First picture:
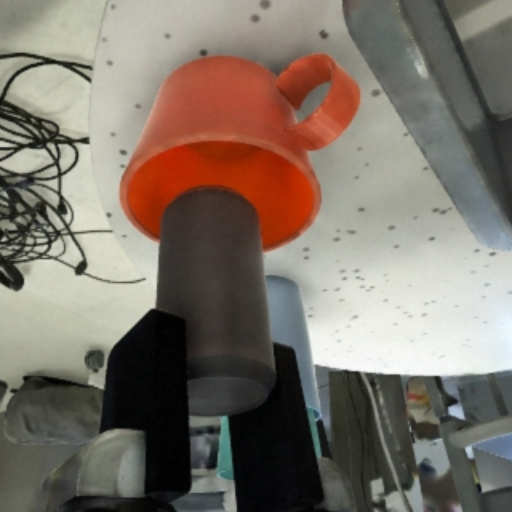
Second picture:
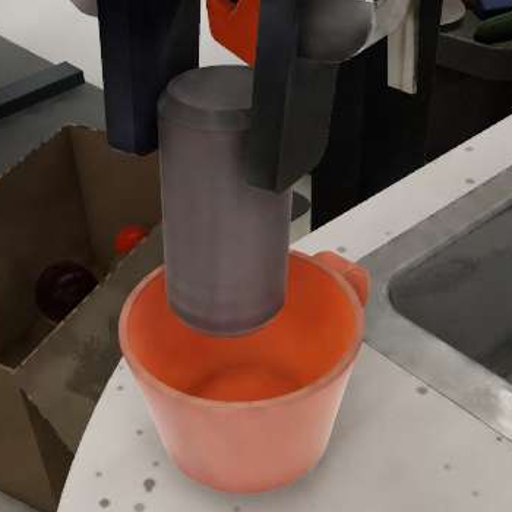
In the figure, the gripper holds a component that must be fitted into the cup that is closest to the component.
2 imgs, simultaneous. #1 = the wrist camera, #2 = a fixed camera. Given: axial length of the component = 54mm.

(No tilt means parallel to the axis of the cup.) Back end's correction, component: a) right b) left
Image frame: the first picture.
b

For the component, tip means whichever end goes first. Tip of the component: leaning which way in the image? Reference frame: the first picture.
Left

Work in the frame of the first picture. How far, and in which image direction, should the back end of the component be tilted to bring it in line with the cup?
3° to the left

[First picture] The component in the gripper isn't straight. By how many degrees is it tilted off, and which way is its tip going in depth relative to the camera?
5°, tip away from the camera

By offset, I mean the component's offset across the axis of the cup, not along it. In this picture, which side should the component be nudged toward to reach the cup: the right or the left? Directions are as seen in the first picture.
It should be nudged toward the right.

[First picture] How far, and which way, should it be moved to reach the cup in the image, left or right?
3 mm right
